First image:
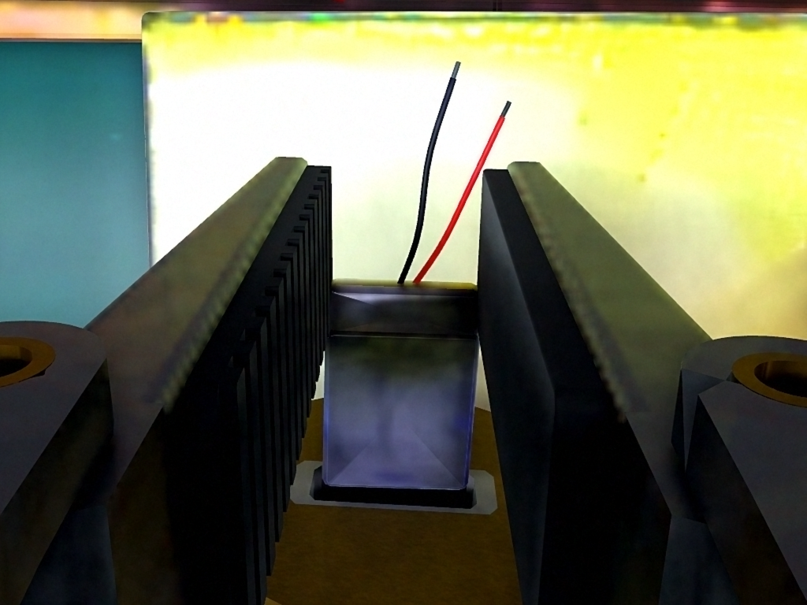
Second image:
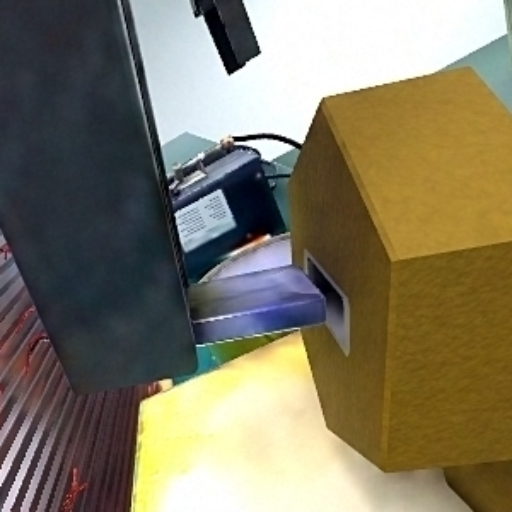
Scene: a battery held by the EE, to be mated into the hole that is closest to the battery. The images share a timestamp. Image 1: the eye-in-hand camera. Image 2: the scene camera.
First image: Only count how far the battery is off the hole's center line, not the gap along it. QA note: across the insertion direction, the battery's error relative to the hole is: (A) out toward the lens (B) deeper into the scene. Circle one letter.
A
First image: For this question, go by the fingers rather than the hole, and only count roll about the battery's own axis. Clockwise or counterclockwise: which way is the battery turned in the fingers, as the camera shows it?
counterclockwise
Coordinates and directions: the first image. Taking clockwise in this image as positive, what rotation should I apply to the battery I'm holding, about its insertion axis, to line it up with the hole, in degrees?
+2.4°
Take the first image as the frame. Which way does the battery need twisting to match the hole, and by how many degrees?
Clockwise, 2.4°
